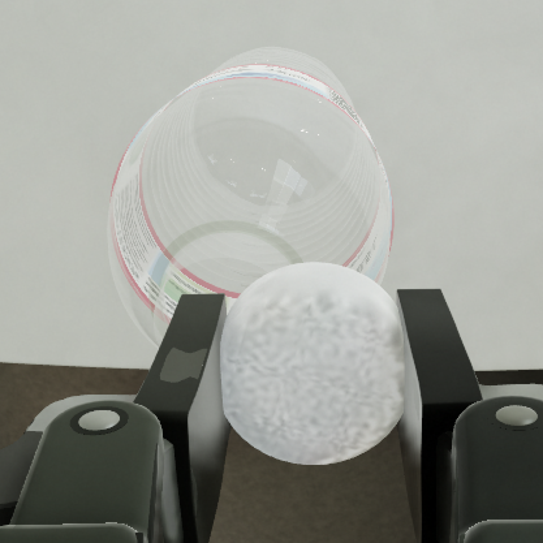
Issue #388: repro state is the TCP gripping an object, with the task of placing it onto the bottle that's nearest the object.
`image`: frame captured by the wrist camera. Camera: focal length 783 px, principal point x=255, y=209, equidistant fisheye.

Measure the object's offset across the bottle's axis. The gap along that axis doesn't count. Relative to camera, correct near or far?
Near
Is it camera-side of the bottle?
No.
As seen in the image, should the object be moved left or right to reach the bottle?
Left
